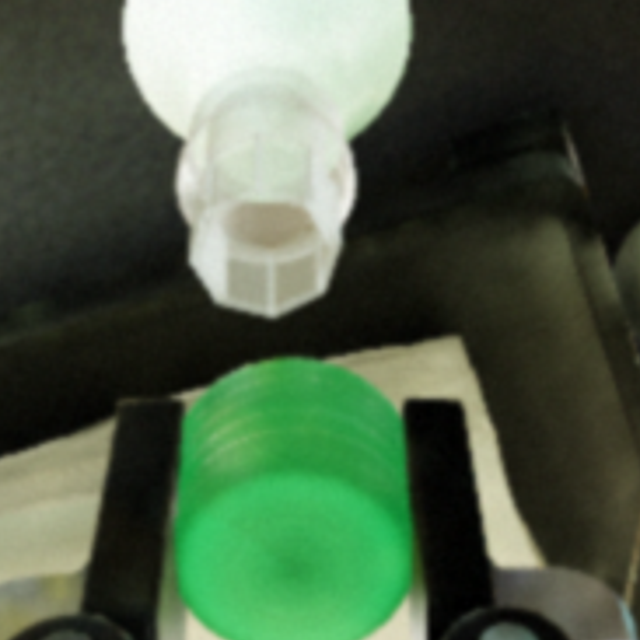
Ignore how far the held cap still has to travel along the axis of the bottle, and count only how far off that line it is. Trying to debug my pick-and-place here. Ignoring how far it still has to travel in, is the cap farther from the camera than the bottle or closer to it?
Closer

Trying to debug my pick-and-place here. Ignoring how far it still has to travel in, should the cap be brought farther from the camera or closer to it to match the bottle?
Farther

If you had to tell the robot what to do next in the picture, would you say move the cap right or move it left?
I'd say move it left.

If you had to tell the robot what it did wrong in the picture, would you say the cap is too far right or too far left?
I'd say it's too far right.
